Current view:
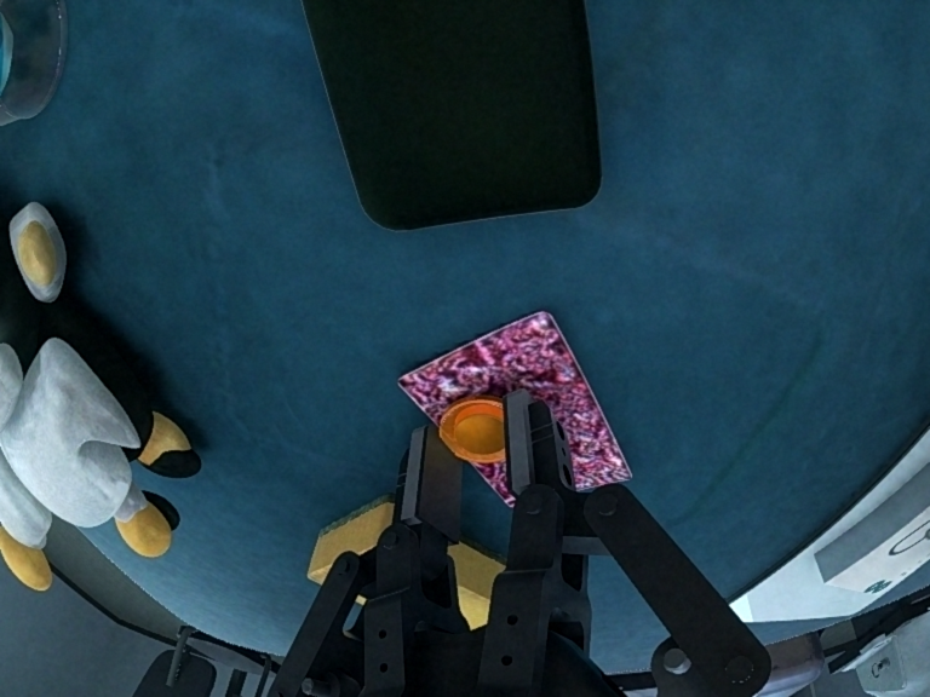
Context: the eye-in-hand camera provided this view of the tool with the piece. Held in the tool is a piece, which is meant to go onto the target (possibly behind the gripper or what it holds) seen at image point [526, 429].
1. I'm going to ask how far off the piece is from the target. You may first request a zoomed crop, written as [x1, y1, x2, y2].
[320, 150, 760, 590]
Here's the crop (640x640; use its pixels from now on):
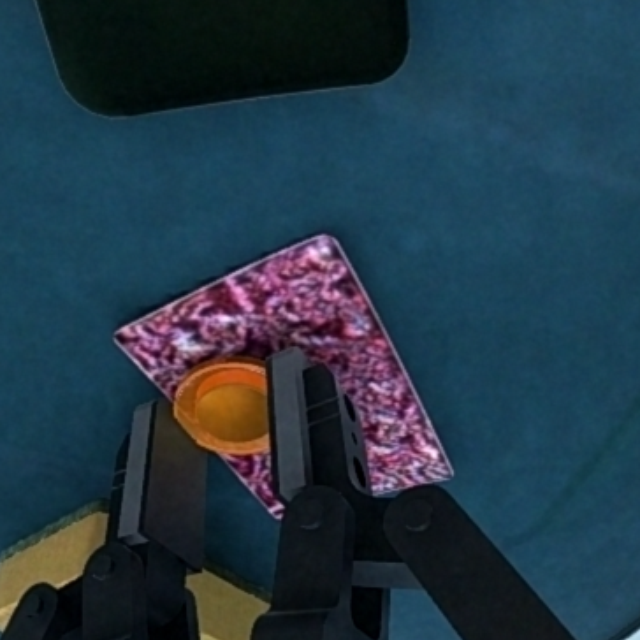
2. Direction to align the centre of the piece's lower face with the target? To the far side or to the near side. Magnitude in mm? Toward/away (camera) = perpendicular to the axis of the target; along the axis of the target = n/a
Far side, 9.2 mm
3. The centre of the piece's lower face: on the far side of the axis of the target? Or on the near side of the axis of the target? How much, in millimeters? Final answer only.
Near side, 9.2 mm
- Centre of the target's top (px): (300, 406)
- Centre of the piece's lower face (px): (237, 399)
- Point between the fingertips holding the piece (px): (234, 420)
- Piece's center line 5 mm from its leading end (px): (236, 414)
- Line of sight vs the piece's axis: 45°
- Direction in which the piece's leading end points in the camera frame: [0.08, -0.58, 0.81]
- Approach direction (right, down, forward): [0.09, -0.58, 0.81]
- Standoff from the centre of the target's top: 7.7 mm
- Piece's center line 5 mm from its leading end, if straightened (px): (236, 414)
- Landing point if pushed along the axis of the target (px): (239, 377)
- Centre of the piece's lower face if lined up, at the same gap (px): (301, 428)
